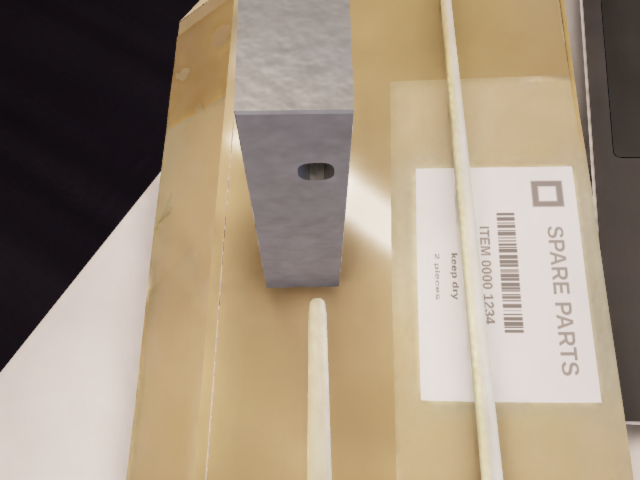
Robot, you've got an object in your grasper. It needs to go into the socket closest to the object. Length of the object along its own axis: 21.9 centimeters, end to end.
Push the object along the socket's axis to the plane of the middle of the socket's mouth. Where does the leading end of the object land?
(315, 175)
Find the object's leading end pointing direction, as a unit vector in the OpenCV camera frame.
[-0.01, -0.78, 0.63]
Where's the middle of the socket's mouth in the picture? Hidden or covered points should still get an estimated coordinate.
(316, 171)
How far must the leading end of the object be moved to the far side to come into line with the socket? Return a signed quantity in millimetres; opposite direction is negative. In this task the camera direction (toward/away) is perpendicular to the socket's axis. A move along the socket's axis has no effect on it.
-1.8
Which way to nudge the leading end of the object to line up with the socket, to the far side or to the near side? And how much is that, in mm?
near side, 1.8 mm
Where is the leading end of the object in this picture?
(317, 300)
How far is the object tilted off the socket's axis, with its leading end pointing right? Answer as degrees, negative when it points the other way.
0
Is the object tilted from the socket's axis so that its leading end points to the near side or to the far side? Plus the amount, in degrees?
far side, 15 deg
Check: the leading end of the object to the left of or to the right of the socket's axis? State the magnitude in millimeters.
left, 0.1 mm
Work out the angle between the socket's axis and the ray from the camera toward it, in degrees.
61 deg
